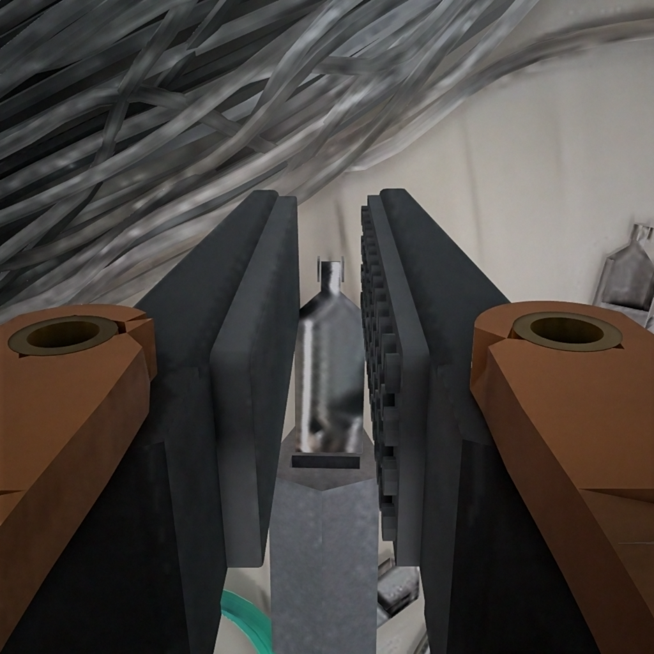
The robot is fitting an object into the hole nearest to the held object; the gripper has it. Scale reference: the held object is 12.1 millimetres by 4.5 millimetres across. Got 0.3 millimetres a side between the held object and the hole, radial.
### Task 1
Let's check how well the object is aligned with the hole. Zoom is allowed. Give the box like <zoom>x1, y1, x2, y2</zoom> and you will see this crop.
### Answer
<zoom>190, 190, 560, 560</zoom>
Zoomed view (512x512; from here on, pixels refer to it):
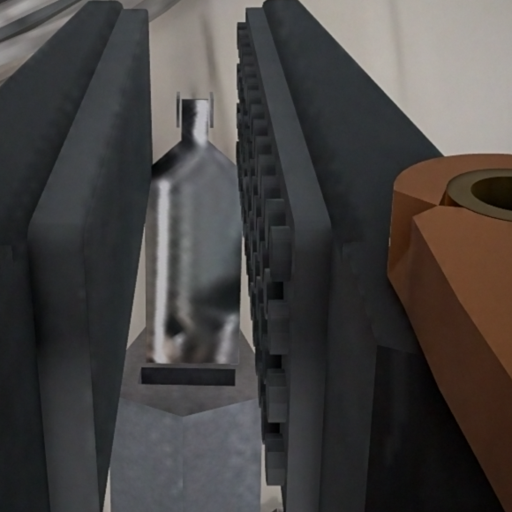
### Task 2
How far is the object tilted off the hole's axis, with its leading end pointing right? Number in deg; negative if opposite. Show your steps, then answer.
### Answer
Leading end at (192, 355)
30 mm back along its center line: (194, 136)
If it were straight, that would be at (192, 131)
The difference has a component of 2.0 px right
At about 8.12 px/mm, that's 2.0 / 8.12 = 0.2 mm
Its rear end leans asin(0.2 / 30) = 0° that way
Answer: 0
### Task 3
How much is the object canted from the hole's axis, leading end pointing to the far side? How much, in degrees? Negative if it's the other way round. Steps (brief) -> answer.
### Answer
Leading end at (192, 355)
30 mm back along its center line: (194, 136)
If it were straight, that would be at (192, 131)
The difference has a component of 3.4 px to the near side
At about 1.47 px/mm, that's 3.4 / 1.47 = 2.3 mm
Its rear end leans asin(2.3 / 30) = 4° that way, so its leading end points to the far side
Answer: 4
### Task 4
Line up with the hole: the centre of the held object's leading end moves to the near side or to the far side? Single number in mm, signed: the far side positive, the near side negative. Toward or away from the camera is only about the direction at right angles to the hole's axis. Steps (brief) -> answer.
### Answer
Leading end at (192, 355), hole at (187, 376)
Gap along the axis ≈ 2.8 mm
Pushed straight in, it lands at (192, 374)
Its miss has a component of 1.5 px to the far side
Scale that way ≈ 3.31 px/mm
Offset = 1.5 / 3.31 = 0.5 mm
Answer: -0.5
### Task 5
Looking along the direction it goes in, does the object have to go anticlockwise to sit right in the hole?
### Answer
No
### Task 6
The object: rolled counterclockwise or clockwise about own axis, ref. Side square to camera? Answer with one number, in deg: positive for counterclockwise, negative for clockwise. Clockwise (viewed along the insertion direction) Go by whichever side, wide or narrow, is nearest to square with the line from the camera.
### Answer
1
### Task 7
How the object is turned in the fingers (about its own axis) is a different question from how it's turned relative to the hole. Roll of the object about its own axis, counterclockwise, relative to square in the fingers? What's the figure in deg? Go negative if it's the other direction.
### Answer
1
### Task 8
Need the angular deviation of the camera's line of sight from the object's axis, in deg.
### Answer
61 degrees
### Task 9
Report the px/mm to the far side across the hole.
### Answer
3.3
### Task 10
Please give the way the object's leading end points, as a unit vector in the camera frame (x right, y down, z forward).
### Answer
[-0.01, 0.95, 0.31]
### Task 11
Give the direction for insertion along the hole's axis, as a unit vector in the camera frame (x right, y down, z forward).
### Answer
[0.00, 0.97, 0.24]
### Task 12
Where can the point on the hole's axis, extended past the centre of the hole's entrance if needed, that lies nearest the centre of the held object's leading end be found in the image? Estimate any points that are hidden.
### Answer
(187, 356)
